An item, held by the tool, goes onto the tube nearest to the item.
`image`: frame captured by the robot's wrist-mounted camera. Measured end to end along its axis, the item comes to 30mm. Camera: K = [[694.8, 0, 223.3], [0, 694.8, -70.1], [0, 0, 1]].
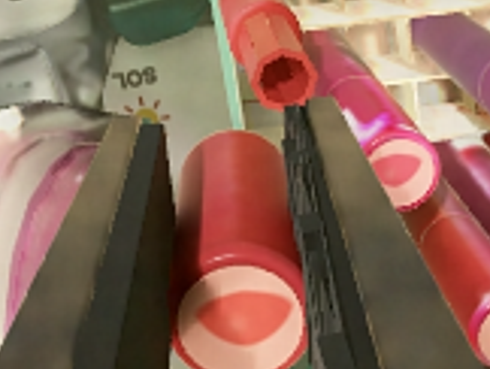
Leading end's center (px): (234, 180)
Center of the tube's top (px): (284, 80)
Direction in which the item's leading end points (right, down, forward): [0.00, -0.16, 0.99]
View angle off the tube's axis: 23°
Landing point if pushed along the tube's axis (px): (222, 109)
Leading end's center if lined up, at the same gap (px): (312, 143)
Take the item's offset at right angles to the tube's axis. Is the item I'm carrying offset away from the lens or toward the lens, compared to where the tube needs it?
It's offset away from the lens.
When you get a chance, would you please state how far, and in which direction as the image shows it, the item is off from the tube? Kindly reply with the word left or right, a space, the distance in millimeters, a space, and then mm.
left 13 mm
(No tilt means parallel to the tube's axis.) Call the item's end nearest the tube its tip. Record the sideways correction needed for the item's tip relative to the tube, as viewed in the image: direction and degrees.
Left, 4°
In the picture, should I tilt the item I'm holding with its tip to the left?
Yes
